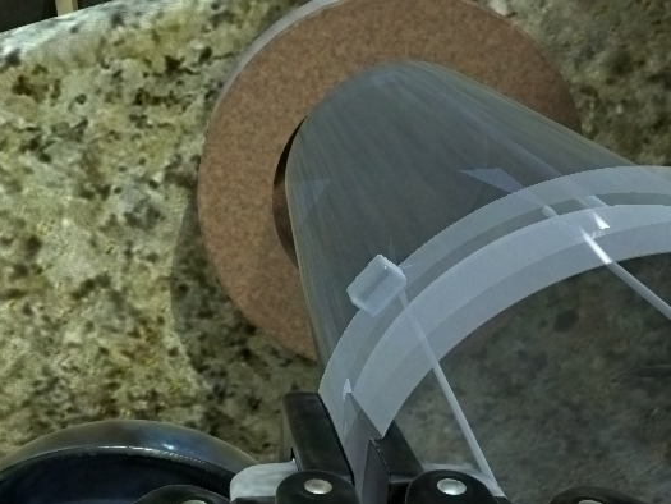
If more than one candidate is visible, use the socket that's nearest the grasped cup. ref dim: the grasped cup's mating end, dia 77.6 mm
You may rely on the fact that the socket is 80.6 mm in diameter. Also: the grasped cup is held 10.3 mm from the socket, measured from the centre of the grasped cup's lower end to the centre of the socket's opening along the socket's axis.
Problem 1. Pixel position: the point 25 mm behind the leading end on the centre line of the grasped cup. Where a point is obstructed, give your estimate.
(412,199)
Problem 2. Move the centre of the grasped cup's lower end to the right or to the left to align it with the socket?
right
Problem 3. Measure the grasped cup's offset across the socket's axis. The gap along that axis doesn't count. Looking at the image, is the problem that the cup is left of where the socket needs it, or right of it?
It's left of it.
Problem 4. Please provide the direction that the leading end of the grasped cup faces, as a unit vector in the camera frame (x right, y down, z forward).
[-0.07, -0.54, 0.84]
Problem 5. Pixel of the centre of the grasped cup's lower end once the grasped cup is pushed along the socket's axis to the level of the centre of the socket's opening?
(387,164)
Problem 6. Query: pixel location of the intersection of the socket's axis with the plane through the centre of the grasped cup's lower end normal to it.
(392,204)
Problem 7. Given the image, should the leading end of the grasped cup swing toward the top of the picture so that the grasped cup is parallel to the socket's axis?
no
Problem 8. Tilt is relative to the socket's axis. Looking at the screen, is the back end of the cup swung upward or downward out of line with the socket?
downward
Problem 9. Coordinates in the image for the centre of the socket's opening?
(388,197)
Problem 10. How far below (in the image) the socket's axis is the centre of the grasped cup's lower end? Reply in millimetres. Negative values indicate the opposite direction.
-11.1
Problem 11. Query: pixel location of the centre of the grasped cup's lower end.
(392,171)
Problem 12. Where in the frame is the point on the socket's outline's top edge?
(399,75)
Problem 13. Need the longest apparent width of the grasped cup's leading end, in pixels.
226
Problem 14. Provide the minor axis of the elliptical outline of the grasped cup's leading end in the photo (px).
195
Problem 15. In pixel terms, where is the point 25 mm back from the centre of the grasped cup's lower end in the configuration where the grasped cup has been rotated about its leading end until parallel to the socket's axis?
(404,187)
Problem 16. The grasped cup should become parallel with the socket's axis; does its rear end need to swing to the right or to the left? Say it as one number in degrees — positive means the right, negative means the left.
-6
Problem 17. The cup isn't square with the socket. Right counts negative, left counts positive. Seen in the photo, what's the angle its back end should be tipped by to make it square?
6°
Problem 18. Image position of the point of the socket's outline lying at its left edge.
(272,195)
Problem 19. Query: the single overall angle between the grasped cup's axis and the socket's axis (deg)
11
